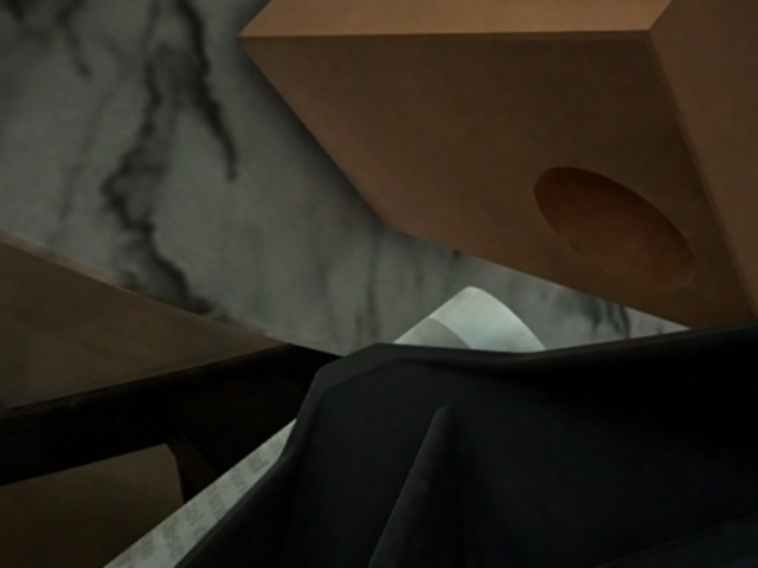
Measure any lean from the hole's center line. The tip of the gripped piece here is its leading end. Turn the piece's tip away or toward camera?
toward
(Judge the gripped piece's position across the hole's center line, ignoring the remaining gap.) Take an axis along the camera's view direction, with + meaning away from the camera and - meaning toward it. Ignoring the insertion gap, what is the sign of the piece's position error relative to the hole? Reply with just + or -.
+
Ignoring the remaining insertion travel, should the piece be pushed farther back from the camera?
No.
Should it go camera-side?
Yes.
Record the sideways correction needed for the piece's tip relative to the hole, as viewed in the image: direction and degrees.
Left, 13°
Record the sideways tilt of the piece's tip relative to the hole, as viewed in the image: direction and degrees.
Right, 13°
